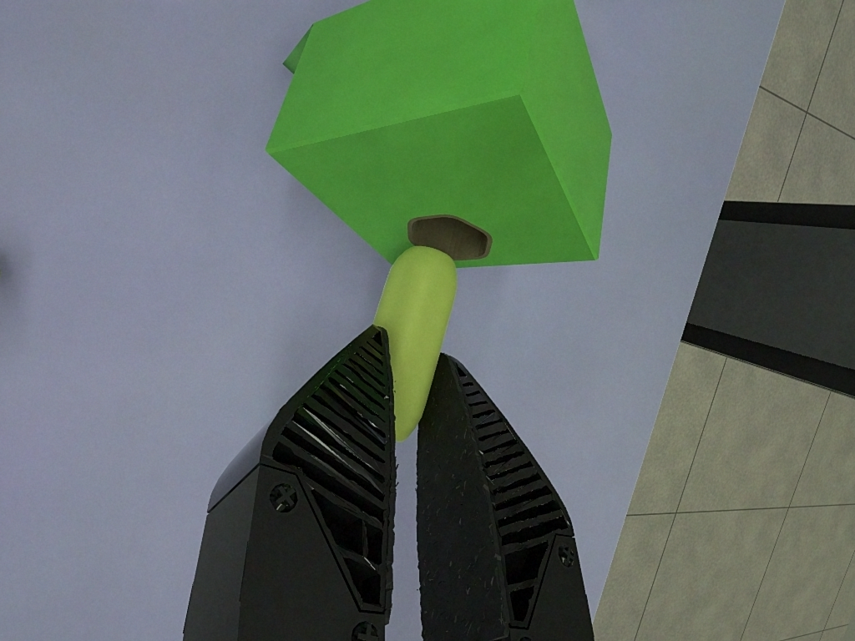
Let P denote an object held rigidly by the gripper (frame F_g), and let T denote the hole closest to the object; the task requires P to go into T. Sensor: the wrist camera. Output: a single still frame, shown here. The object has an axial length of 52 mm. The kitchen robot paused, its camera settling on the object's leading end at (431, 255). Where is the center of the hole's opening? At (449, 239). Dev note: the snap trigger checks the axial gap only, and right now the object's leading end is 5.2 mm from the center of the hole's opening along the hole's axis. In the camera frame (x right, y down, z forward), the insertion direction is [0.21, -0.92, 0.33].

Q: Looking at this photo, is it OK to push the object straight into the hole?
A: No. Tilt the object's rear end 3° right and 6° closer to the camera, pivoting on its leading end. Shift the object 3.9 mm right and 2.1 mm closer to the camera. Then push it straight in.

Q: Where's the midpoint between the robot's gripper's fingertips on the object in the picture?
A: (404, 346)

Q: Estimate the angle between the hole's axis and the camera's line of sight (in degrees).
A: 61°

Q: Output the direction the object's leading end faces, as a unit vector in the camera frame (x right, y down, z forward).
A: [0.27, -0.93, 0.24]

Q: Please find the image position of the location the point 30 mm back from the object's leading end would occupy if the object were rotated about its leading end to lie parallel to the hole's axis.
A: (408, 354)

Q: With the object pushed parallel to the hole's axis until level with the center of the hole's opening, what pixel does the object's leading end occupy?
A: (434, 239)
